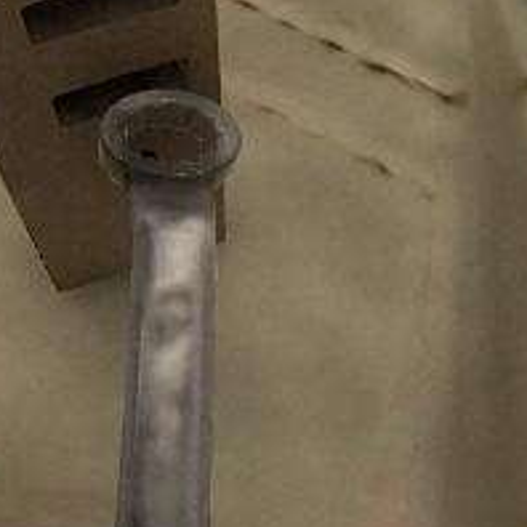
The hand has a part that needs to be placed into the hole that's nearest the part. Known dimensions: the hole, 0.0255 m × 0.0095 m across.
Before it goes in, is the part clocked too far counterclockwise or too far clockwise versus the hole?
clockwise
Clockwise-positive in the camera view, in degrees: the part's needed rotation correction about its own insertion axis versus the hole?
-8°
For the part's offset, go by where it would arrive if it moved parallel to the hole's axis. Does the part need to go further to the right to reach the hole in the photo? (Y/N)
N
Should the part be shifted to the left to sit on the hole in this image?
Yes
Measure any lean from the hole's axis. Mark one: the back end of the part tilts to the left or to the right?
left
